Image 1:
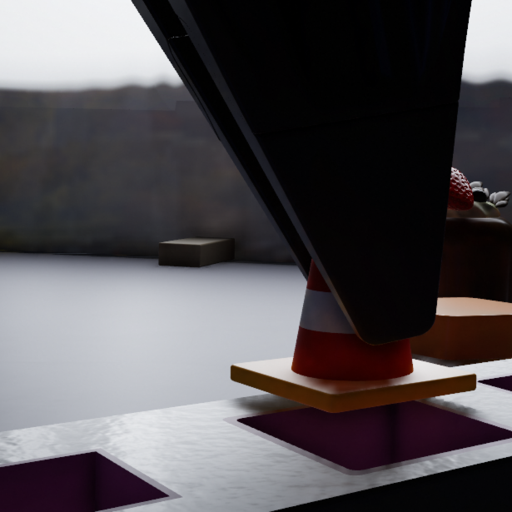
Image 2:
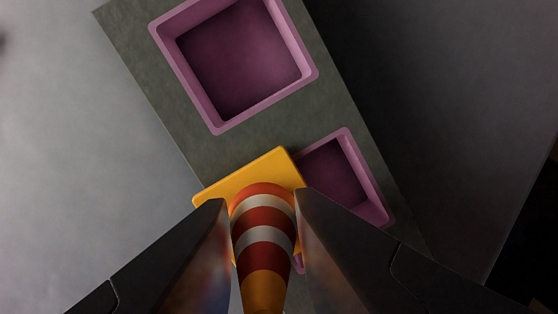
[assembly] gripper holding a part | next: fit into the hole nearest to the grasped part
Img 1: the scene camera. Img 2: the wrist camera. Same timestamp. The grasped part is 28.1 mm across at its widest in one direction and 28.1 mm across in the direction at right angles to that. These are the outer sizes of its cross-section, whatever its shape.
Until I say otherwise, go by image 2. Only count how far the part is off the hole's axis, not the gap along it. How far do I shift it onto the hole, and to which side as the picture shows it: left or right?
16.1 mm to the right

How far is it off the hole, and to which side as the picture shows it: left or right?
16.1 mm to the left

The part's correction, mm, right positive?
16.1 mm
